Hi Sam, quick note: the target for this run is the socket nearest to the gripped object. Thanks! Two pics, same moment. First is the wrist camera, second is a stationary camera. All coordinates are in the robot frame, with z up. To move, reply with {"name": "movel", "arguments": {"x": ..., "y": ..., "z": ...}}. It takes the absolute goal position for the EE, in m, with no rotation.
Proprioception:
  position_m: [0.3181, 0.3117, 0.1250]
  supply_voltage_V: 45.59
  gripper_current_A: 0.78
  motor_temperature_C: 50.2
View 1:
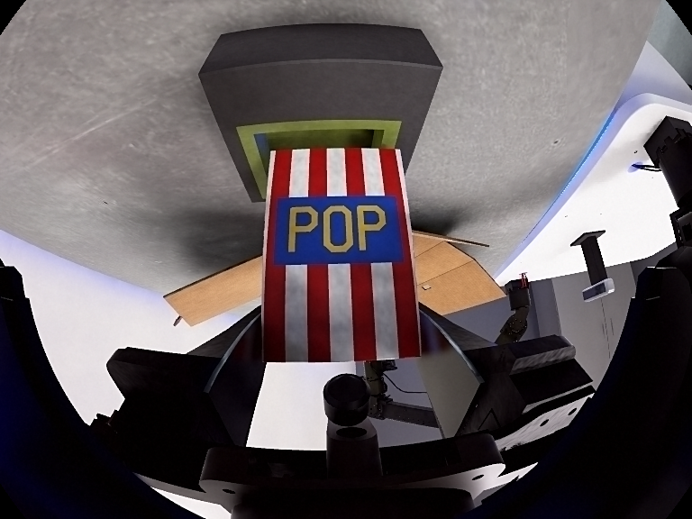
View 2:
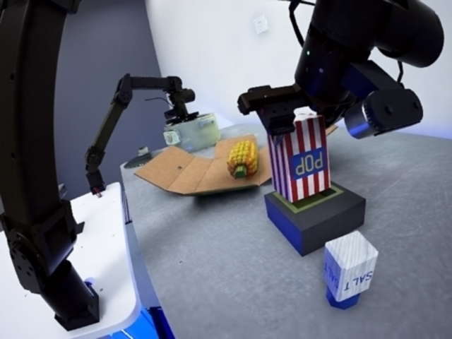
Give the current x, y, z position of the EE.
[0.3181, 0.3117, 0.1250]
